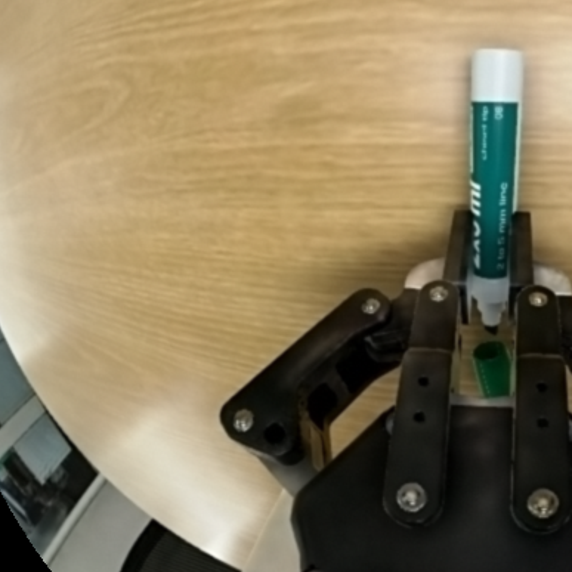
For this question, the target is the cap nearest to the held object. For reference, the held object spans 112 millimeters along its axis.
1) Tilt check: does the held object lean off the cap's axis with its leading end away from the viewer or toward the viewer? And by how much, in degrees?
3° away
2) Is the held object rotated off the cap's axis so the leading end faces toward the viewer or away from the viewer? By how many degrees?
3° away
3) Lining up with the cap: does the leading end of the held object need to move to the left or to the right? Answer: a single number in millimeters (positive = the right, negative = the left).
-3.9
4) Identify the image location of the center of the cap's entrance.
(488, 350)
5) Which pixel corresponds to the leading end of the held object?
(493, 333)
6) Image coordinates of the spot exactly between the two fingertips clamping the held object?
(492, 231)
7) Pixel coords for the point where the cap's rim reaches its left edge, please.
(473, 354)
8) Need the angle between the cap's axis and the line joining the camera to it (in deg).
55
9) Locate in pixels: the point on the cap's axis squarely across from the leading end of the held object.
(484, 335)
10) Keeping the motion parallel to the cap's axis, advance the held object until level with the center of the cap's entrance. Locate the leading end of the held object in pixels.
(497, 348)
